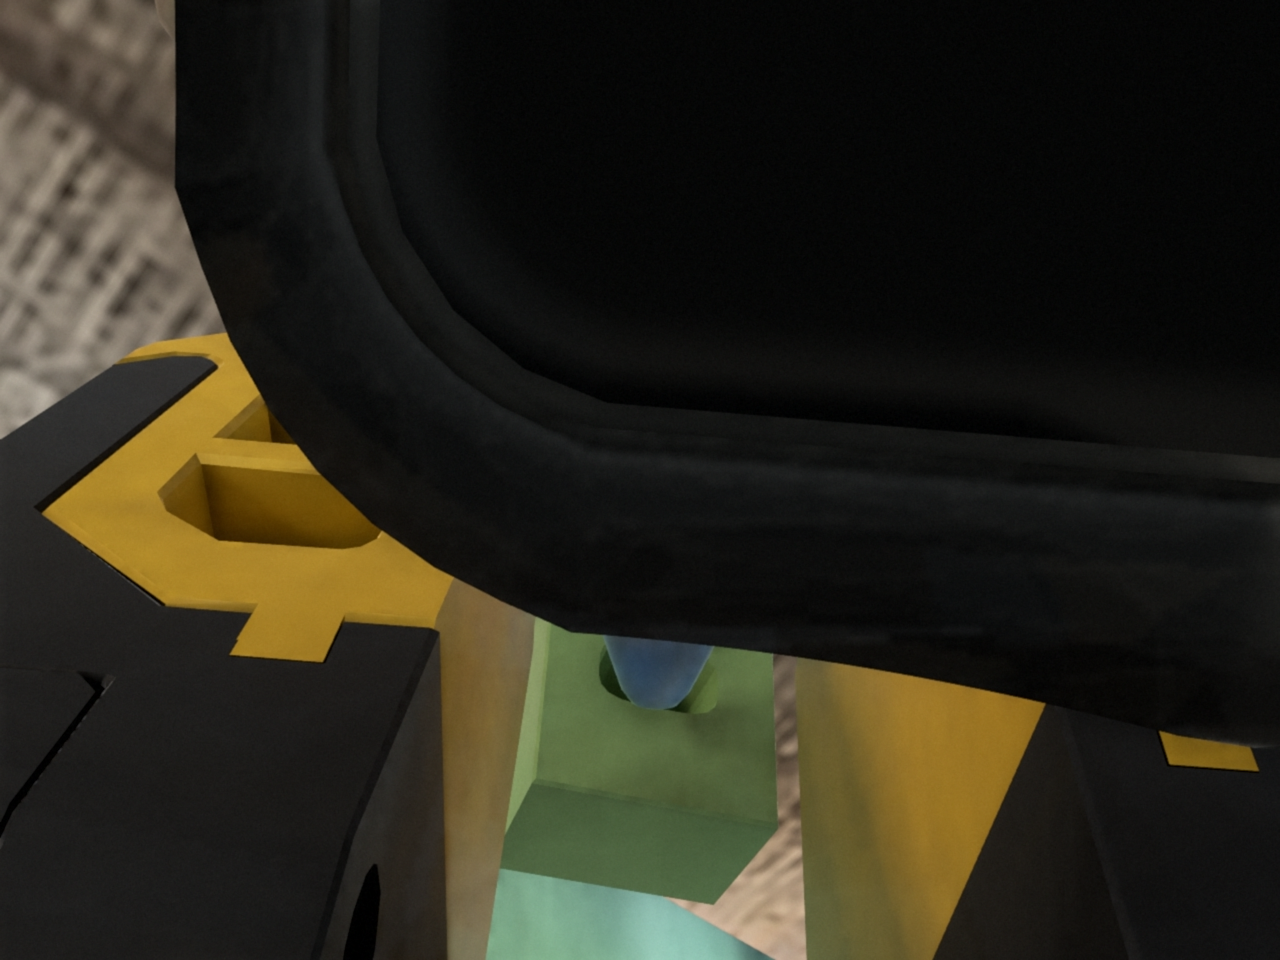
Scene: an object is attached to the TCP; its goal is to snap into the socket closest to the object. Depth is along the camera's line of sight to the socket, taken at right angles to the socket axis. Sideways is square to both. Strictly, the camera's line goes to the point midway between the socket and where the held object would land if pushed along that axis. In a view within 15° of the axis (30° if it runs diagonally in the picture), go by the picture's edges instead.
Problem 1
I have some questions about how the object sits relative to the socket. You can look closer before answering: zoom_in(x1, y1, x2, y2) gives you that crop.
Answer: zoom_in(480, 590, 730, 840)
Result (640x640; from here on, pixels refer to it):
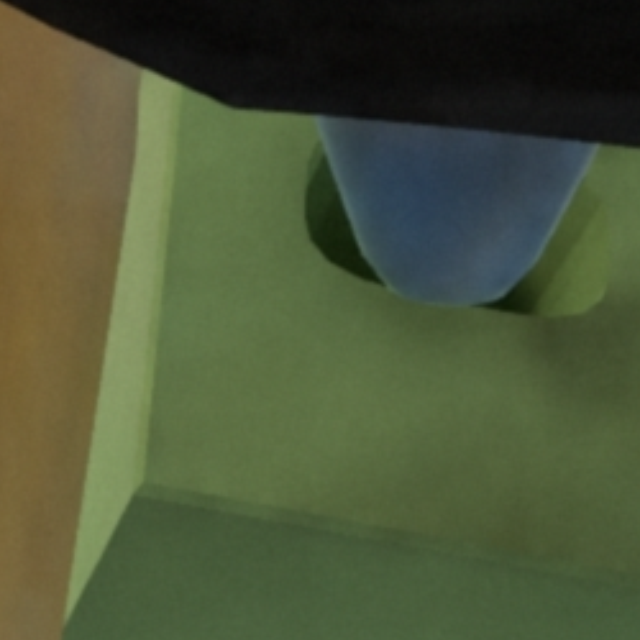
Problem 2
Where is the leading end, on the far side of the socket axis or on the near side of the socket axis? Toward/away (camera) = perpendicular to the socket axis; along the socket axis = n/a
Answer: near side
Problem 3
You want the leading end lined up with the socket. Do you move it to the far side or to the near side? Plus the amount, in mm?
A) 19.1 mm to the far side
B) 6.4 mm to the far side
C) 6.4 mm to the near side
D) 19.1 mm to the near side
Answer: B
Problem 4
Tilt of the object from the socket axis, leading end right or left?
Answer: right
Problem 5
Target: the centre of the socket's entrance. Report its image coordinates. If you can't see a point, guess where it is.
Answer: (458, 220)
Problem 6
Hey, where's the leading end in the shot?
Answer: (445, 281)
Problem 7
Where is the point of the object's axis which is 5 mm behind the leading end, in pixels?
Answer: (451, 209)
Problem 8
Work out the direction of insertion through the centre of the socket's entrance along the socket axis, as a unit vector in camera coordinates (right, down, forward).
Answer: [-0.30, 0.63, 0.72]
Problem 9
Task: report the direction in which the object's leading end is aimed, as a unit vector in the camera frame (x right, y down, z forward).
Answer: [-0.04, 0.70, 0.72]
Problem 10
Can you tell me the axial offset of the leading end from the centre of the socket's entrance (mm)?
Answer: 4.5
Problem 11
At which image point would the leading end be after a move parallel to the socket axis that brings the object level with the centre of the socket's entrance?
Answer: (412, 335)
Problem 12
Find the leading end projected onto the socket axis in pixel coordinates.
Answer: (491, 165)
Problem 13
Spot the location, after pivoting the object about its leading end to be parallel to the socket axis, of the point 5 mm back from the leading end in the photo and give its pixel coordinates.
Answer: (483, 218)
